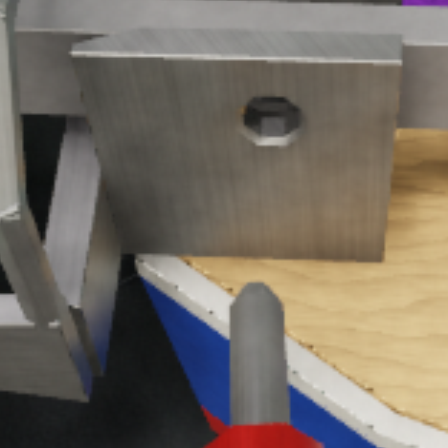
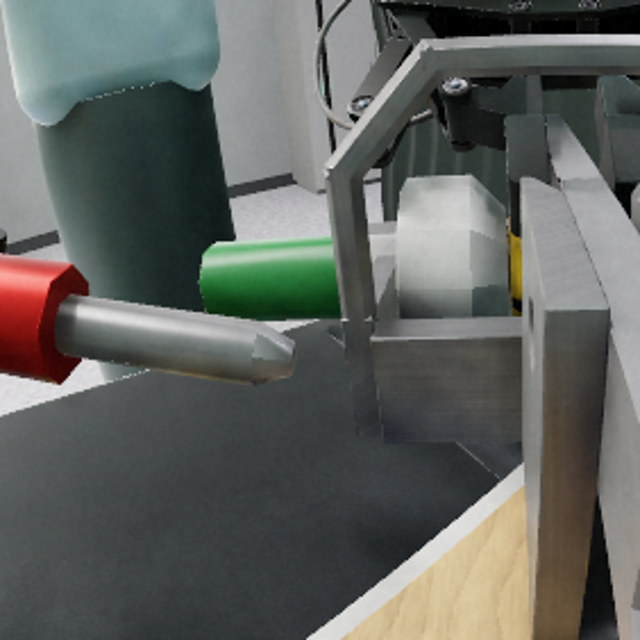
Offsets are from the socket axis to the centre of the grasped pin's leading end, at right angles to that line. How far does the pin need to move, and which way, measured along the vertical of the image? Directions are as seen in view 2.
1.8 mm toward the top
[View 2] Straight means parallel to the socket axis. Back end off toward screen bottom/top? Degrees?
Toward screen top, 9°
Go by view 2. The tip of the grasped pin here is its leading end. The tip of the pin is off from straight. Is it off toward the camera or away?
away
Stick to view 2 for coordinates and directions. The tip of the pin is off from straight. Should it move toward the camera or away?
toward
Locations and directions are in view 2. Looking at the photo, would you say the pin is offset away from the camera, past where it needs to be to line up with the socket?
Yes
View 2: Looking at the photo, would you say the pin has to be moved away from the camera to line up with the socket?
No
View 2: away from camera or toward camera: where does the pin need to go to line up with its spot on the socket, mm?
toward camera, 1.3 mm
